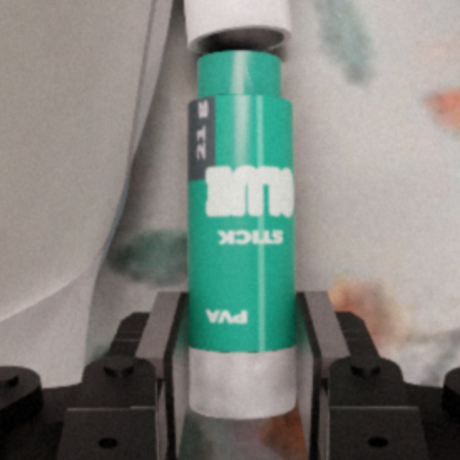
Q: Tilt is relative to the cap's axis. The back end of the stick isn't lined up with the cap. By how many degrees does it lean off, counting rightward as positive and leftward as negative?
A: -5°
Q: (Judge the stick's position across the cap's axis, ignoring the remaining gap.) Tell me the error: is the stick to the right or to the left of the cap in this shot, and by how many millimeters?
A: To the left, 1 millimeter
